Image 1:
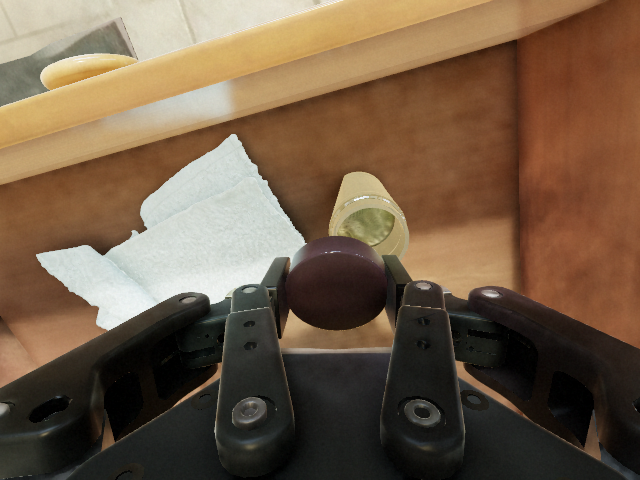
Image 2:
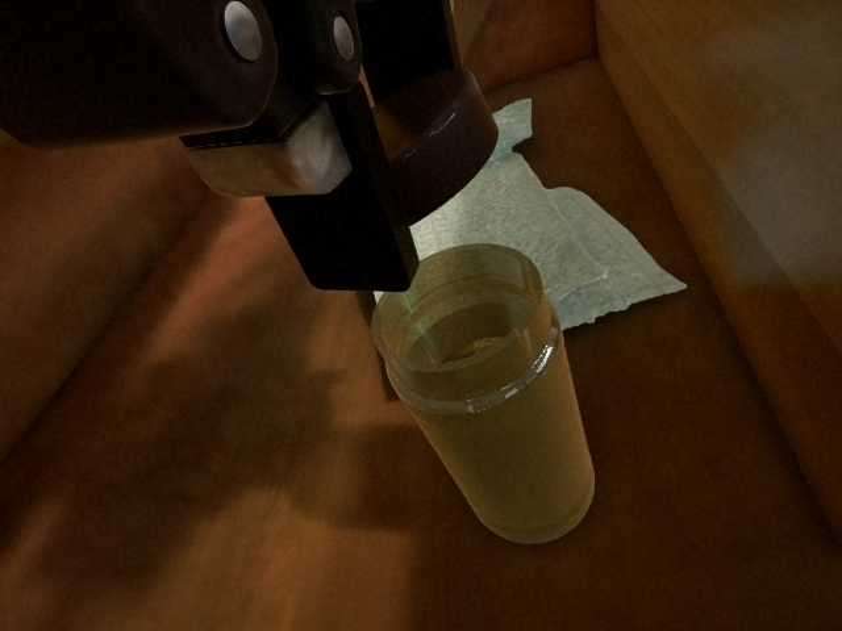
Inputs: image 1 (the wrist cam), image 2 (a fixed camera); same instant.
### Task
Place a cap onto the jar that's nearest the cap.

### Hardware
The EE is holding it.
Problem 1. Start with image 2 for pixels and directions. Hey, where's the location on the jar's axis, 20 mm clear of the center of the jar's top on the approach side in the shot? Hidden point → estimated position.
x=421, y=225
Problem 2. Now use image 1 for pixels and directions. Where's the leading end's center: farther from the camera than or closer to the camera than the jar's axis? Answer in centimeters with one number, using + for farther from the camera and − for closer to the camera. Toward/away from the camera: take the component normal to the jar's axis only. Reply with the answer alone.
0.70
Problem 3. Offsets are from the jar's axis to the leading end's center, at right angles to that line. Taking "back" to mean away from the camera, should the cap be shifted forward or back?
forward
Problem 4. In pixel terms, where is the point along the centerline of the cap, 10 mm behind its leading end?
x=336, y=292
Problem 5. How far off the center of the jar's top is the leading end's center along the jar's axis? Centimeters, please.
2.05 cm
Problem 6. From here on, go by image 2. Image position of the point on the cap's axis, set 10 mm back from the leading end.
x=381, y=140
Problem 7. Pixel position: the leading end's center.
x=406, y=179
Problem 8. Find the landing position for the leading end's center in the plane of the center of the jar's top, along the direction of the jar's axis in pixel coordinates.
x=435, y=251
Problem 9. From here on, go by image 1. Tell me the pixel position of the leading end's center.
x=336, y=277
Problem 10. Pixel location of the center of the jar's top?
x=370, y=241
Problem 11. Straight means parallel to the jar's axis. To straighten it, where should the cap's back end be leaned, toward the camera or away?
It should be leaned toward the camera.
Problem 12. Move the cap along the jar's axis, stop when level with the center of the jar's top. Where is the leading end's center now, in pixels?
x=336, y=258
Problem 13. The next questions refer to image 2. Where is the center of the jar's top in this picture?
x=452, y=299
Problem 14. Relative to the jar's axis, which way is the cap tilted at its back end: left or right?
Left
